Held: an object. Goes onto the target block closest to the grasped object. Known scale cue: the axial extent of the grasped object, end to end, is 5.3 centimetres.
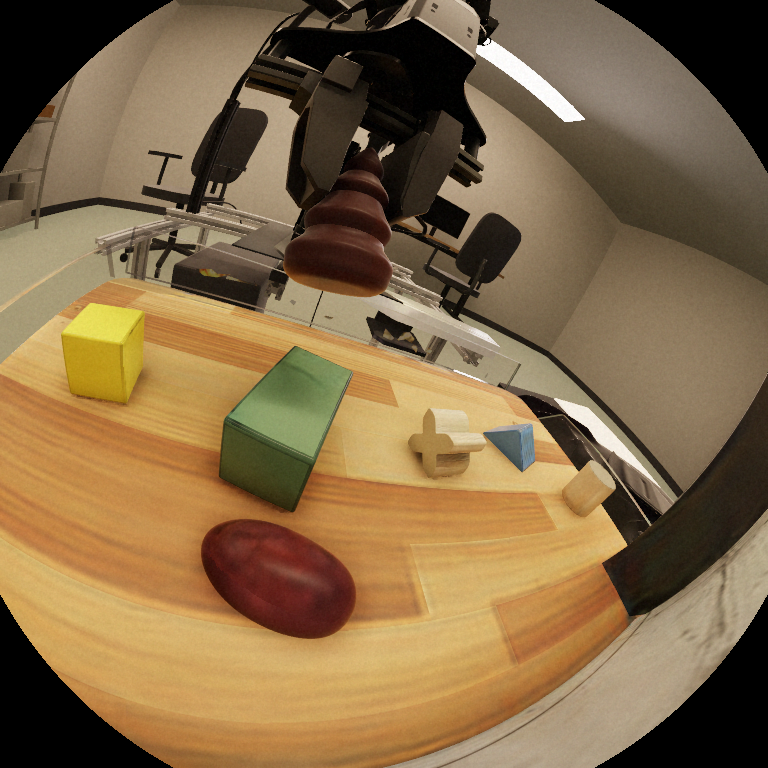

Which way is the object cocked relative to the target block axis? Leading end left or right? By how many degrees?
Right, 9°
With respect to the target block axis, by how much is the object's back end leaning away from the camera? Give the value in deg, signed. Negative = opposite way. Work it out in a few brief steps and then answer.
If it were straight, the object would be seen about 76° from end-on
It's seen about 99° from end-on
Its back end leans 99 - 76 = 23° away from the camera, so its leading end points toward the camera
=> 23
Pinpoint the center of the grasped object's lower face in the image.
(332, 286)
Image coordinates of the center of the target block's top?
(301, 389)
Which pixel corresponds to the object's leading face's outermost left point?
(284, 277)
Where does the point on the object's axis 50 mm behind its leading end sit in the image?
(369, 153)
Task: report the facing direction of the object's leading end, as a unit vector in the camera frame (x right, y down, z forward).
[-0.21, 0.97, 0.11]
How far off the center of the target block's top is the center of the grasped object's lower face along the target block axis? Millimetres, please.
38.8 mm
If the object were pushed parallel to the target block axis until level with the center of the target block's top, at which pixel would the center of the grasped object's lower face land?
(295, 388)
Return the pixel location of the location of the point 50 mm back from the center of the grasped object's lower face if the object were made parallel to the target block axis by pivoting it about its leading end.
(402, 136)
